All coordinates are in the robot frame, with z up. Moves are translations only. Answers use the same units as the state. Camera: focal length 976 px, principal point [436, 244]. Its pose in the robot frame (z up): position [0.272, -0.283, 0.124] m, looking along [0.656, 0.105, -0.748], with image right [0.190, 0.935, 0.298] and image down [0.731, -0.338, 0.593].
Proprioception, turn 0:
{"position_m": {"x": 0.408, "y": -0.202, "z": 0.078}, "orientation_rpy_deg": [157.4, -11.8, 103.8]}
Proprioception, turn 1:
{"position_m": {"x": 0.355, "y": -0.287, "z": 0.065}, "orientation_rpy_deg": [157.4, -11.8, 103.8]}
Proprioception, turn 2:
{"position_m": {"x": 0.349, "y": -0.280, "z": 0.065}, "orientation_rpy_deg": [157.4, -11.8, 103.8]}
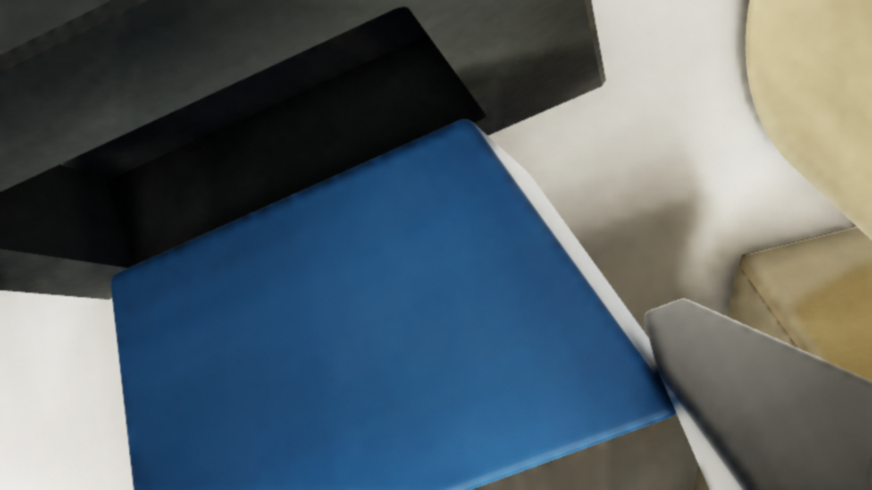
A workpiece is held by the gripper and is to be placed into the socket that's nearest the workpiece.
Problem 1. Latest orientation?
[157.4, -11.8, 103.8]
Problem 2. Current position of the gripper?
{"x": 0.349, "y": -0.280, "z": 0.065}
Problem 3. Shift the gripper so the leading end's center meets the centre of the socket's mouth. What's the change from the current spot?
{"x": -0.013, "y": -0.007, "z": 0.005}
